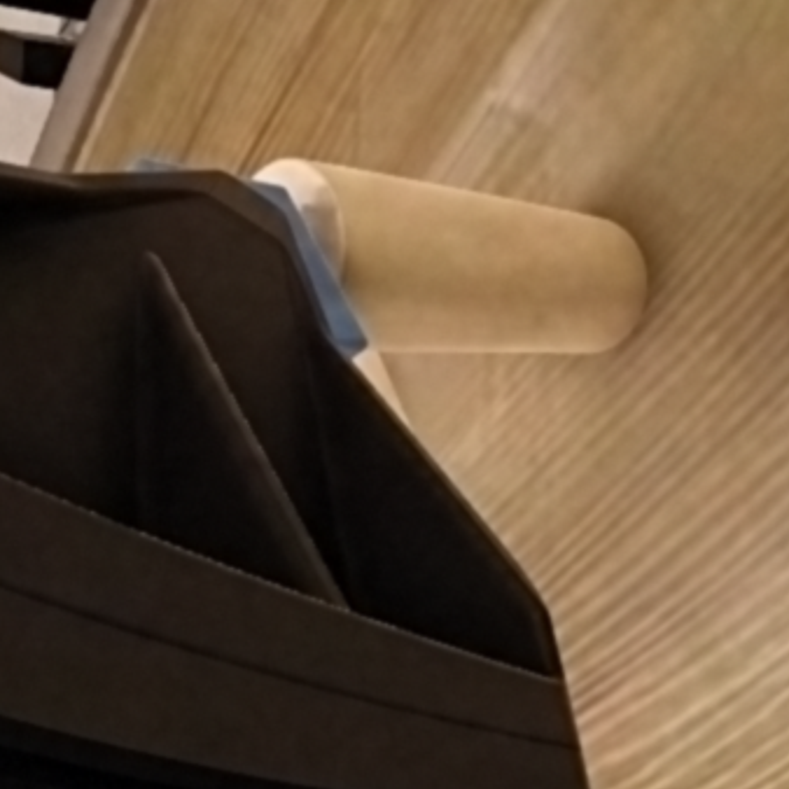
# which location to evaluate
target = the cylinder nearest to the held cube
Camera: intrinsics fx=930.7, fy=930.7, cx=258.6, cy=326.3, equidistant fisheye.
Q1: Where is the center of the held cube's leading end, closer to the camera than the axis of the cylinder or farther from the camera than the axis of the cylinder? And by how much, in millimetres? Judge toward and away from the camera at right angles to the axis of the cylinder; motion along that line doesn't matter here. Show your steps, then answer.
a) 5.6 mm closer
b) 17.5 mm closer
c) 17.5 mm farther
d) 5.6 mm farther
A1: Leading end at (254, 319), cylinder at (276, 253)
Gap along the axis ≈ 7.6 mm
Pushed straight on, it lands at (295, 320)
Its miss has a component of 22.9 px closer to the camera
Scale that way ≈ 4.1 px/mm
Offset = 22.9 / 4.1 = 5.6 mm
Answer: a
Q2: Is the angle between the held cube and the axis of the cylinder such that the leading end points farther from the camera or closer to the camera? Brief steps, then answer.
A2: If it were straight, the held cube would be seen about 53° from end-on
It's seen about 38° from end-on
Its back end leans 53 - 38 = 15° closer to the camera, so its leading end points farther from the camera
Answer: Farther
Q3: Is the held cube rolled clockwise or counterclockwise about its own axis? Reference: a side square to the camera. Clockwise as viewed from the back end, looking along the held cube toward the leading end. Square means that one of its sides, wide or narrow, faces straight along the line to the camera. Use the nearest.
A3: Counterclockwise
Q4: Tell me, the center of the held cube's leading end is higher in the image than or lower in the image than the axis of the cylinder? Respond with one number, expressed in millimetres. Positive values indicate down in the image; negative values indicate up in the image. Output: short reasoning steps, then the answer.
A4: Leading end at (254, 319), cylinder at (276, 253)
Gap along the axis ≈ 7.6 mm
Pushed straight on, it lands at (295, 320)
Its miss has a component of 65.6 px down in the image
Scale that way ≈ 6.58 px/mm
Offset = 65.6 / 6.58 = 10.0 mm
Answer: 10.0
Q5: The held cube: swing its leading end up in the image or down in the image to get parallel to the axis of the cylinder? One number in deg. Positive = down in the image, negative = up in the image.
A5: -1
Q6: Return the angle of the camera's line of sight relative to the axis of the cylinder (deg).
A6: 52°
